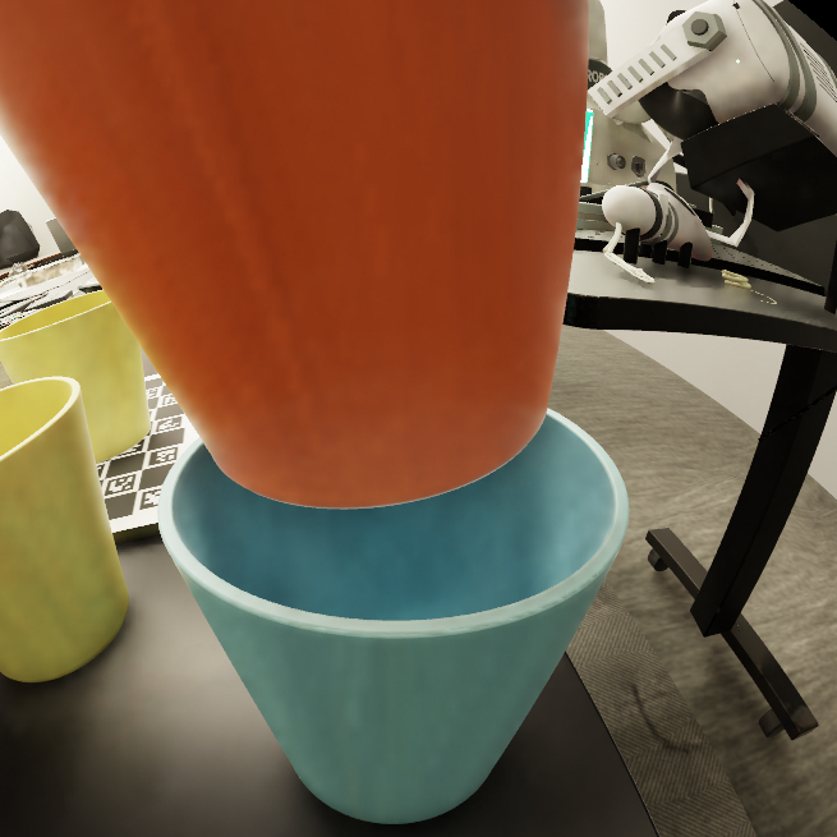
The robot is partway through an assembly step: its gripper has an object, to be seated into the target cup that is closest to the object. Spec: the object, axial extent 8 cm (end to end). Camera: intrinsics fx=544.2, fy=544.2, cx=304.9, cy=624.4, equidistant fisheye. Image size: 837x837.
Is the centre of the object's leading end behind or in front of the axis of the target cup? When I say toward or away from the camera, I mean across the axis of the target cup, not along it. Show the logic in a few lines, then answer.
Leading end at (374, 400), target cup at (392, 457)
Gap along the axis ≈ 6.8 mm
Pushed straight in, it lands at (376, 435)
Its miss has a component of 22.9 px away from the viewer
Scale that way ≈ 2.73 px/mm
Offset = 22.9 / 2.73 = 8.4 mm
=> Behind
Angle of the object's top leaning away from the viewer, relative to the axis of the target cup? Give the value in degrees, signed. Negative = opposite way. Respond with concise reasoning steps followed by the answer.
If it were straight, the object would be seen about 67° from end-on
It's seen about 59° from end-on
Its top leans 67 - 59 = 8° toward the viewer, so its leading end points away from the viewer
=> -8
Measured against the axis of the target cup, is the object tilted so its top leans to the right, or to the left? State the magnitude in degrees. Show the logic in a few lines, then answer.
Leading end at (374, 400)
50 mm back along its center line: (305, 105)
If it were straight, that would be at (348, 103)
The difference has a component of 40.2 px to the left
At about 7.47 px/mm, that's 40.2 / 7.47 = 5.4 mm
Its top leans asin(5.4 / 50) = 6° that way, so its leading end points to the right
=> Left, 6°
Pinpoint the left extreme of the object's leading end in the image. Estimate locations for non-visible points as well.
(217, 426)
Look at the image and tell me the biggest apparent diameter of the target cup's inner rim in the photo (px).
442 px
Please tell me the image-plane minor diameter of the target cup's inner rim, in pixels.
239 px
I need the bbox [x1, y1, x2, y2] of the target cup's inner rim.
[171, 378, 612, 617]
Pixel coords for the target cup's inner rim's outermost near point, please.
(400, 620)
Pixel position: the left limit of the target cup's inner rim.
(180, 470)
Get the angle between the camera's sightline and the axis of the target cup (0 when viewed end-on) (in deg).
61°
